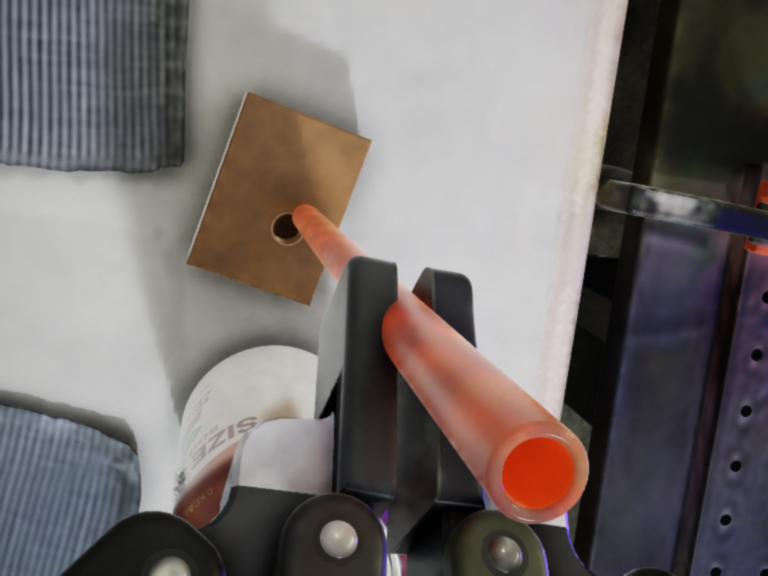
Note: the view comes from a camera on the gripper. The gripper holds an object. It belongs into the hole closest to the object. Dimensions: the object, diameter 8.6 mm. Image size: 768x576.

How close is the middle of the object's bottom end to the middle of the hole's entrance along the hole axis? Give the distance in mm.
Can't tell exactly when looking along the axis: about 0 to 27 mm. A side view would settle it.
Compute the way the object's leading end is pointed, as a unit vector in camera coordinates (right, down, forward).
[-0.17, -0.17, 0.97]
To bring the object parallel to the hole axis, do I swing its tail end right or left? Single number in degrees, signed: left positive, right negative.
-0.6
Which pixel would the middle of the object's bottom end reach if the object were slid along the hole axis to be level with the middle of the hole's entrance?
[302, 214]
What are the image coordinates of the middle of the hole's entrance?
[288, 229]
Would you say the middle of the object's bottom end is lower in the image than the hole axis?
No
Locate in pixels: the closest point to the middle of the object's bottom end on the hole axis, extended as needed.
[290, 232]
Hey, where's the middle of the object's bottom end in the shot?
[305, 217]
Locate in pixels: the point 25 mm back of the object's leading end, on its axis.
[312, 225]
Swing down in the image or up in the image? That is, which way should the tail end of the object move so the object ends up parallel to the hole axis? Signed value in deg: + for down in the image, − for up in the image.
1.4
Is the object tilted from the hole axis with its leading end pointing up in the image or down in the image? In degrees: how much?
1.4 degrees down
